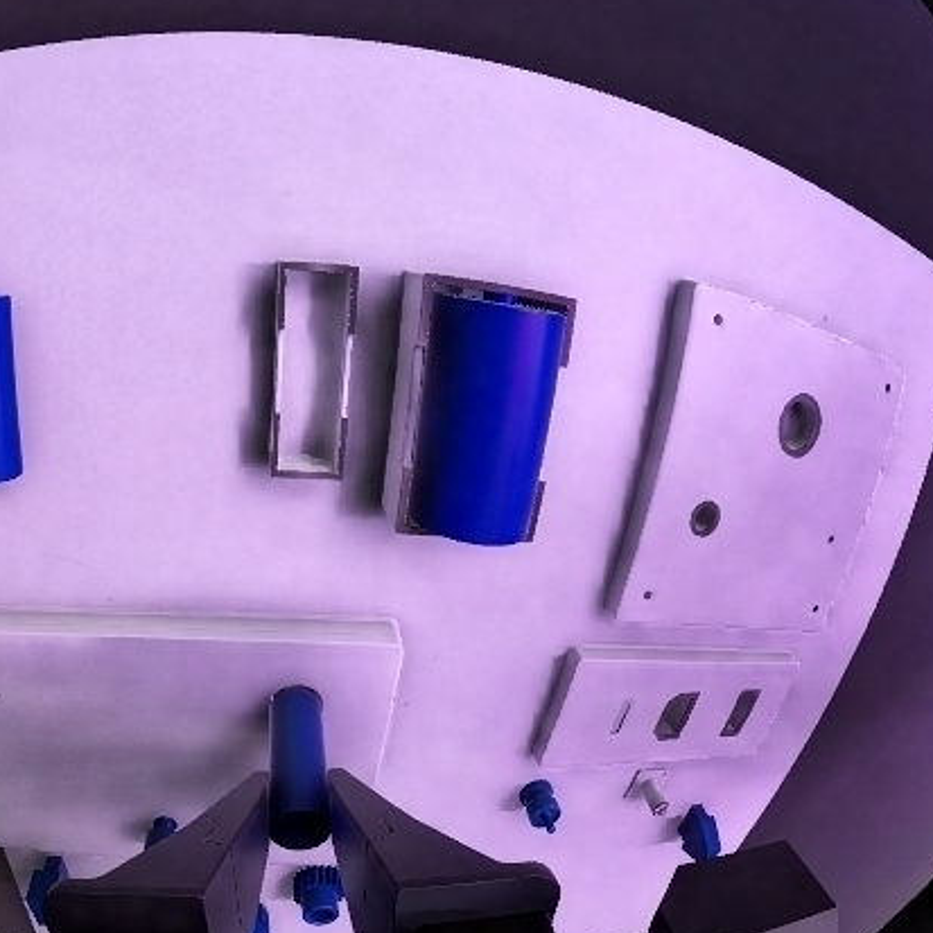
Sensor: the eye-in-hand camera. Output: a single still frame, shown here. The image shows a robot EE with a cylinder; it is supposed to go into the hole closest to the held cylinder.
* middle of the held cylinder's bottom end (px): x=295, y=707
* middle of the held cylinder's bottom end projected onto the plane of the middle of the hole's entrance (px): x=294, y=699
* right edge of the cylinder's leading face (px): x=321, y=705
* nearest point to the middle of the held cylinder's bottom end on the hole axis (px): x=296, y=714
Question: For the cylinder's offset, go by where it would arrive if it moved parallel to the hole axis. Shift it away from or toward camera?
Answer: Away
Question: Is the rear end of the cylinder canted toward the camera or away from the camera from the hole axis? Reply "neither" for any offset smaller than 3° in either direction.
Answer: neither
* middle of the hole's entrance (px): x=296, y=707
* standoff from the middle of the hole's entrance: 4 mm
